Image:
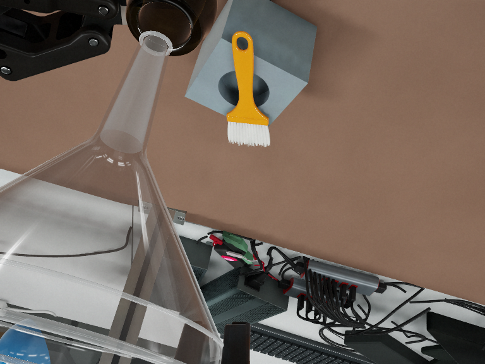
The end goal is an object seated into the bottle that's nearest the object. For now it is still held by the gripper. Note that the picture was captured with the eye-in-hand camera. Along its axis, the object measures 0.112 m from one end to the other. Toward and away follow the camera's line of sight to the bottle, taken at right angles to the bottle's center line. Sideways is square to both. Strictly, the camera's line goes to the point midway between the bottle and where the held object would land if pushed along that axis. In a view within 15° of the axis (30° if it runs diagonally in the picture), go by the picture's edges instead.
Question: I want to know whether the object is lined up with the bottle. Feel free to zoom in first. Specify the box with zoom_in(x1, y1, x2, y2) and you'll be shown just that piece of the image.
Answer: zoom_in(90, 0, 260, 170)
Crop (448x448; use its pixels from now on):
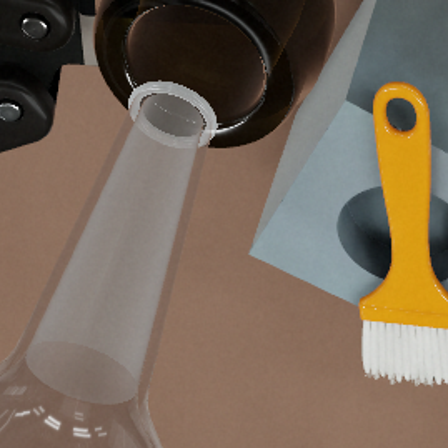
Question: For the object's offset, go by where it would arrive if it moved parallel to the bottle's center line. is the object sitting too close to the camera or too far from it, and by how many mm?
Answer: too far from the camera, 3.1 mm
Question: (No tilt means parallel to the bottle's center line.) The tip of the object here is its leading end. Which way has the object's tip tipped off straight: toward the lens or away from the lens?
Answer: Toward the lens, by 7°.
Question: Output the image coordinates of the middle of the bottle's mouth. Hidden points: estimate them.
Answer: (193, 70)
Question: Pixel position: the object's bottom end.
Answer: (174, 111)
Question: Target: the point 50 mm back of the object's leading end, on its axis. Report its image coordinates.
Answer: (62, 423)
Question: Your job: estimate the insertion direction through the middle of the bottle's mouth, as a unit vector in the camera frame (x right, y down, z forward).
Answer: [0.18, -0.80, 0.57]
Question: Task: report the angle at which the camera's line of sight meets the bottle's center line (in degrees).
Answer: 43 degrees
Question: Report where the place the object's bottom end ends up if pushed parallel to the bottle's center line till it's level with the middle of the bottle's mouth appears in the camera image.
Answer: (185, 84)
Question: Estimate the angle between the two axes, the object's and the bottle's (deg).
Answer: 7 degrees
